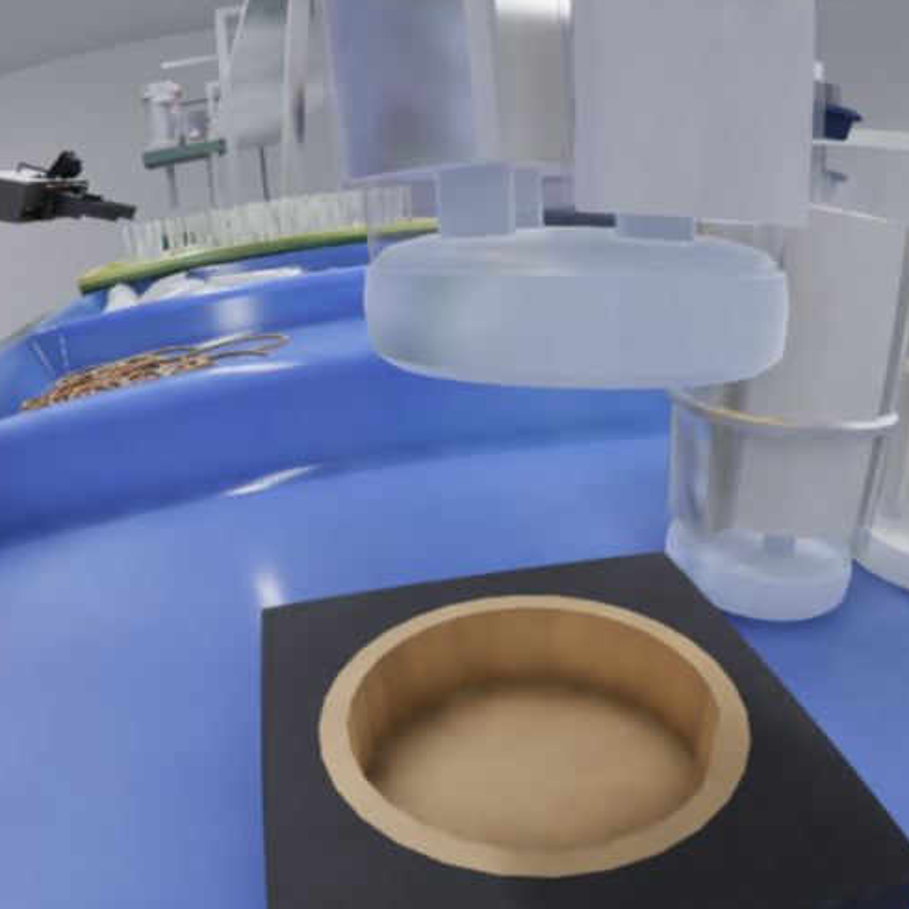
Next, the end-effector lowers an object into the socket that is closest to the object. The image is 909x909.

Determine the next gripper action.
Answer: Move the object 3.4 mm left and 5.8 mm toward the camera. Then slide it straight in.
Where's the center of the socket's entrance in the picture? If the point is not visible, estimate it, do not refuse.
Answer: x=535, y=705
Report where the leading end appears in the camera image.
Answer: x=577, y=343
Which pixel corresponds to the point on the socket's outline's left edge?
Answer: x=351, y=698
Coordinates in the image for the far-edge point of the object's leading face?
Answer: x=573, y=314
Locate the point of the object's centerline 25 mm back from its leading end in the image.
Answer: x=570, y=70
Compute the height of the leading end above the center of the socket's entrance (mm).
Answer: 36.7 mm
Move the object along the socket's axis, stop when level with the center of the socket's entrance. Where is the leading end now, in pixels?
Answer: x=567, y=674
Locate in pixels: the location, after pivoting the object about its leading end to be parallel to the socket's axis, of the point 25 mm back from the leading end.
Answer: x=573, y=70
